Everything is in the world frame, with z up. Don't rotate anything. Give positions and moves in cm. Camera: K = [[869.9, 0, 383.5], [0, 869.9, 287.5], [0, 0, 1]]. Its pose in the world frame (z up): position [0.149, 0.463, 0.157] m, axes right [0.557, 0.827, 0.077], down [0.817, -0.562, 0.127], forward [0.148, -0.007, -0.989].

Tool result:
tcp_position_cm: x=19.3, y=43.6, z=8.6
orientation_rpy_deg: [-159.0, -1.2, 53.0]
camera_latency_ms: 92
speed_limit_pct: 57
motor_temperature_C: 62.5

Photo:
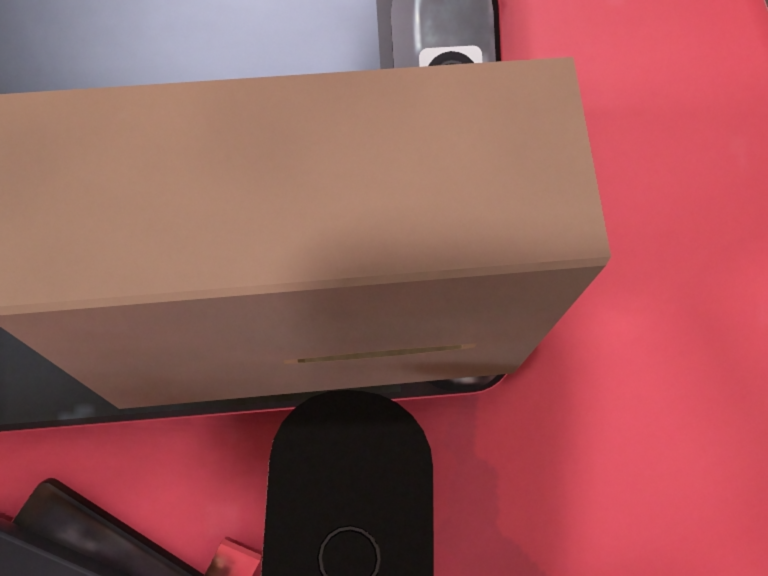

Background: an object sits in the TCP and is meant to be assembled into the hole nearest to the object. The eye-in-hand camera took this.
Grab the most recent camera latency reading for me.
92 ms
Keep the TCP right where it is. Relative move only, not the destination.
x=0.0, y=0.0, z=0.0
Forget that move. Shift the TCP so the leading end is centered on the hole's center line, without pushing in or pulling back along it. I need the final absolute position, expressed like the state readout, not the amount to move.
x=19.5, y=43.9, z=8.4
